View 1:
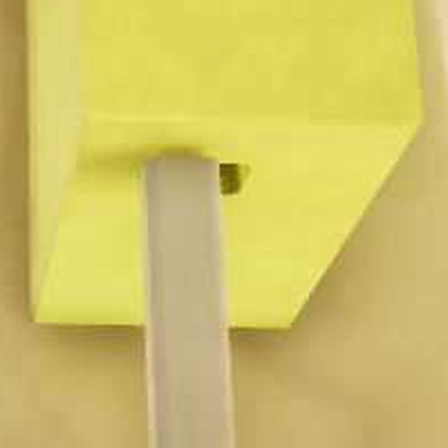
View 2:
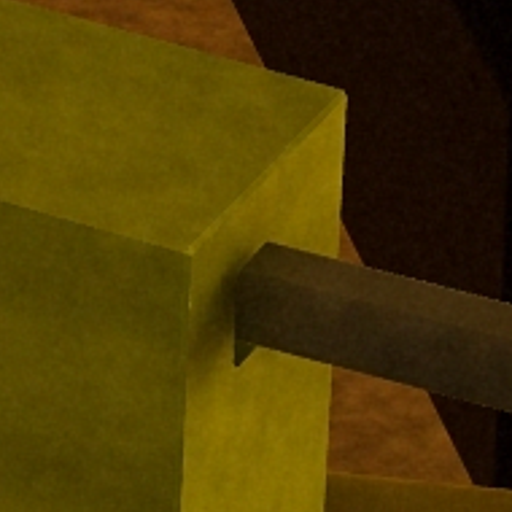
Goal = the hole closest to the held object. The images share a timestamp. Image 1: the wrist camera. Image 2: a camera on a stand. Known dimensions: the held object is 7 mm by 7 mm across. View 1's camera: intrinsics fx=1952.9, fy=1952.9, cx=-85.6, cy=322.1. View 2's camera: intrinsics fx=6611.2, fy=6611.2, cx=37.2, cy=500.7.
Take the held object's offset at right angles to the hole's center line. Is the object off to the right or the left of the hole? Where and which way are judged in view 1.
It's off to the left.

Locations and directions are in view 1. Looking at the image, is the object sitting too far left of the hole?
Yes

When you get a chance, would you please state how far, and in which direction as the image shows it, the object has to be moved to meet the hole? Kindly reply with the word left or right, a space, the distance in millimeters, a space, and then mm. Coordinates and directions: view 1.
right 2.7 mm

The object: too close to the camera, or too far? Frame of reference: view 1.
Too close
